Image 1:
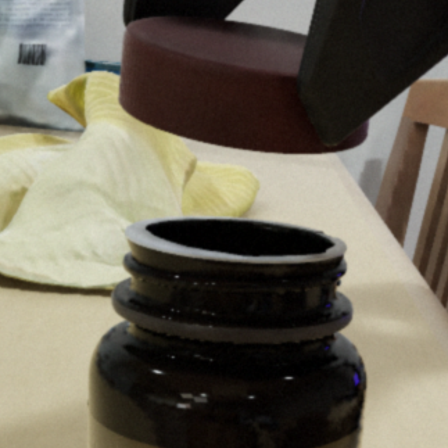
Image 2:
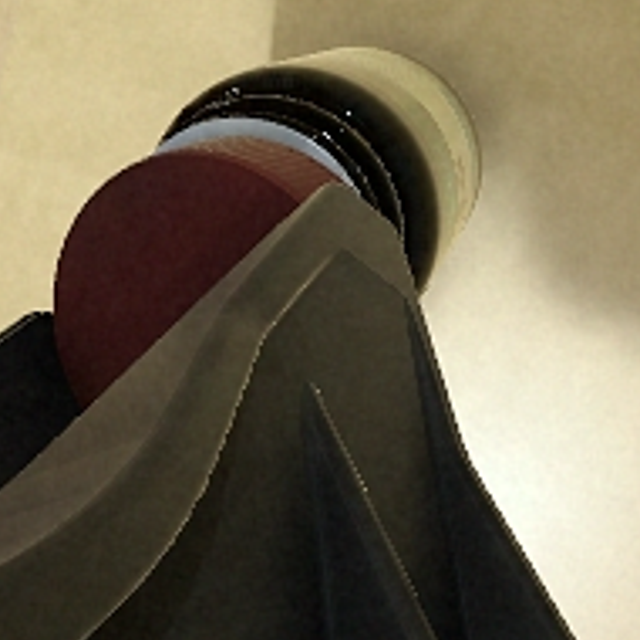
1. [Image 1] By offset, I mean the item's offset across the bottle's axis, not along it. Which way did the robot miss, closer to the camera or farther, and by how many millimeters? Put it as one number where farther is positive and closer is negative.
+6.8 mm
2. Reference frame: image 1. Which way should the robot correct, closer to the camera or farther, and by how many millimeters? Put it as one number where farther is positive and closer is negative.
-6.8 mm
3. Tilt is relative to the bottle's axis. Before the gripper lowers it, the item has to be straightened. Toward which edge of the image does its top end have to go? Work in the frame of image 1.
Left
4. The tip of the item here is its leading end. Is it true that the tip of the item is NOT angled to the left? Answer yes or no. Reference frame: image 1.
no
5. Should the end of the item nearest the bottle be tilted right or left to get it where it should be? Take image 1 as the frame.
right
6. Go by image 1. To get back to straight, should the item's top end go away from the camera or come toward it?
Away
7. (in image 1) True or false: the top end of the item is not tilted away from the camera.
True
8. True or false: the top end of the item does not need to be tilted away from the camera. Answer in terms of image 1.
False
